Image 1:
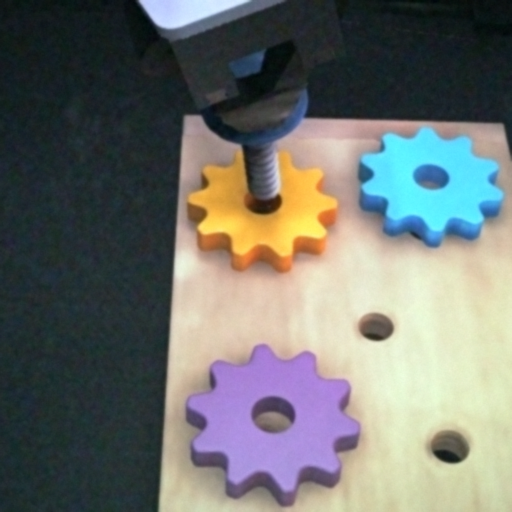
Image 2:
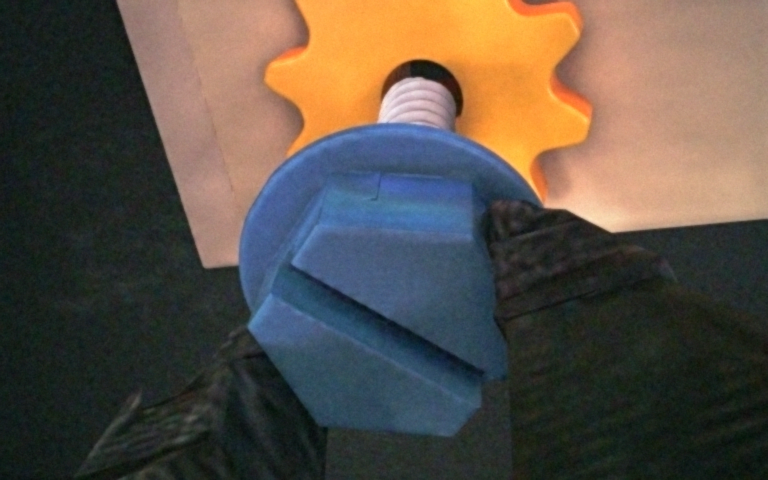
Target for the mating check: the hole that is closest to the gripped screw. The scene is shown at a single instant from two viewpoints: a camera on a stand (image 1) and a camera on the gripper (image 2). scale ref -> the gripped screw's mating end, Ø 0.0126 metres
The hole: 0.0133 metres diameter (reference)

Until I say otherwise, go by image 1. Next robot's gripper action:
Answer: Tilt the gripped screw's rear end 6° right and 9° away from the camera, pivoting on its leading end. Then slide it straight in.
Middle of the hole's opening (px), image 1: (262, 200)
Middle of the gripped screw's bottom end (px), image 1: (263, 188)
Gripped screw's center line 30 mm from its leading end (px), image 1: (257, 134)
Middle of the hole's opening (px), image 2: (421, 101)
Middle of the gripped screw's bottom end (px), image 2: (414, 111)
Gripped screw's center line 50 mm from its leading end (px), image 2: (391, 289)
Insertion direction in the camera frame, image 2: [0.25, -0.42, 0.87]
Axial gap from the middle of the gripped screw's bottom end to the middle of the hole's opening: 6 mm
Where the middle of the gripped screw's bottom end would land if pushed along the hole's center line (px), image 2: (423, 100)
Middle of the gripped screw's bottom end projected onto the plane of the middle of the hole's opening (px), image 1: (263, 201)
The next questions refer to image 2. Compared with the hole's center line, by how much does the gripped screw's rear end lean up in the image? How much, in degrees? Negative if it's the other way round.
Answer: -4
